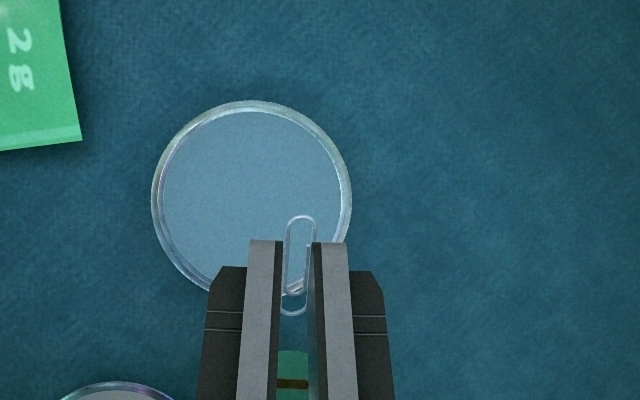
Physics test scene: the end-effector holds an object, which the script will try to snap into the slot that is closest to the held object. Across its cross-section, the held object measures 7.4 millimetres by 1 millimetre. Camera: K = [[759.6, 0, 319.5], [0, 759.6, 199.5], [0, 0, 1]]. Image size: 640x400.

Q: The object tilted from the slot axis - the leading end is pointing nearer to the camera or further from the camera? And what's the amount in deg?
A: 2.3° further
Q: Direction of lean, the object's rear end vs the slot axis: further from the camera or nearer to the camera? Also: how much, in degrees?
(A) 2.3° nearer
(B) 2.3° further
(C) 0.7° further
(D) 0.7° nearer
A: A
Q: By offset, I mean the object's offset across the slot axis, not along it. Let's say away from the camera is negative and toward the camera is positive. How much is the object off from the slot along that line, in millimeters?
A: +5.2 mm
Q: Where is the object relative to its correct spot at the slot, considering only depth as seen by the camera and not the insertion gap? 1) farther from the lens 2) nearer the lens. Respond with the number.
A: 2
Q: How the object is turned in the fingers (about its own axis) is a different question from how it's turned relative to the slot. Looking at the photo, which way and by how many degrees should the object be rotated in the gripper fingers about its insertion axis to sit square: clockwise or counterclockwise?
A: clockwise, 8.8°
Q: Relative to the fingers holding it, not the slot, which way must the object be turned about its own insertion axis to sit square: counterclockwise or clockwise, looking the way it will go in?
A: Clockwise
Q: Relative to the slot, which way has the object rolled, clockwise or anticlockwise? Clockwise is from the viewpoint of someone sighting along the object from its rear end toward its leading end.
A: anticlockwise
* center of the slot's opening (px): (290, 383)
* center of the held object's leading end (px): (293, 315)
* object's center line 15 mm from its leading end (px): (296, 264)
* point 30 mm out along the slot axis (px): (297, 291)
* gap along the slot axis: 27.6 mm
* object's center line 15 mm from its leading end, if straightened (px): (297, 262)
